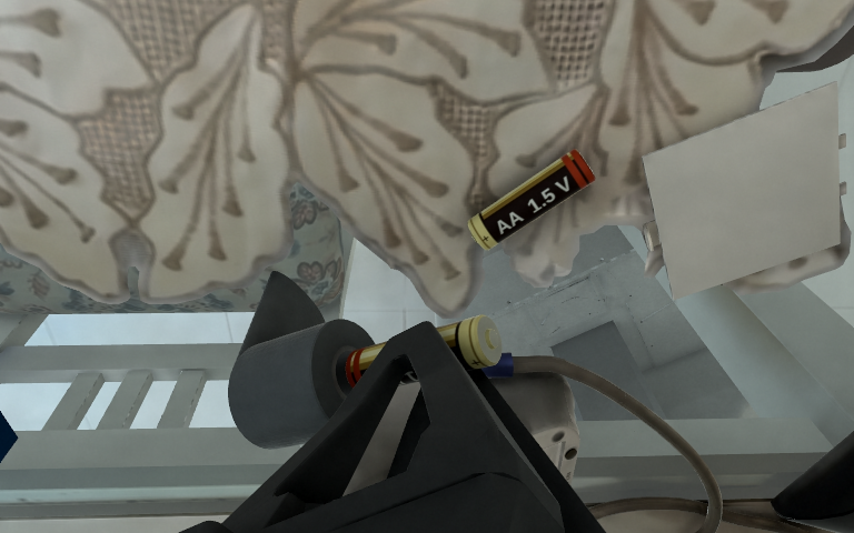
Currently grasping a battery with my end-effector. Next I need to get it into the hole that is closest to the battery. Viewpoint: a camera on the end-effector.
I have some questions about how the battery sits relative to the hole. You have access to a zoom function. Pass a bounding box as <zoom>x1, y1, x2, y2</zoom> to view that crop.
<zoom>270, 260, 510, 500</zoom>
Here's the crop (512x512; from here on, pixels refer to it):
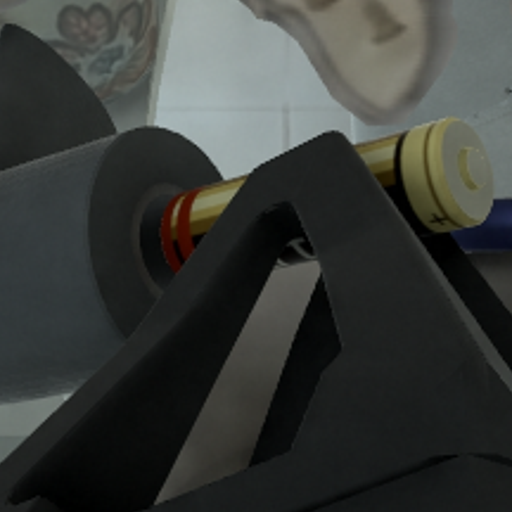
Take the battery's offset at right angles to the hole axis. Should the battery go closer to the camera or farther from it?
Closer
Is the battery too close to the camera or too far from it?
Too far
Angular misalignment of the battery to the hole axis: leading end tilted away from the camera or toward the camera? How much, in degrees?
Away, 3 deg
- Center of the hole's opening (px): [174, 244]
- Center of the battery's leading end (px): [190, 239]
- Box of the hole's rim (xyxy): [139, 194, 206, 296]
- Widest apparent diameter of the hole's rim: 103 px
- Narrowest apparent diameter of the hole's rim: 65 px
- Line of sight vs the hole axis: 51 deg
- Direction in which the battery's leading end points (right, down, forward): [-0.80, 0.29, 0.52]
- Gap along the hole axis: 1.5 mm
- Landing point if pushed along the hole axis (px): [182, 241]
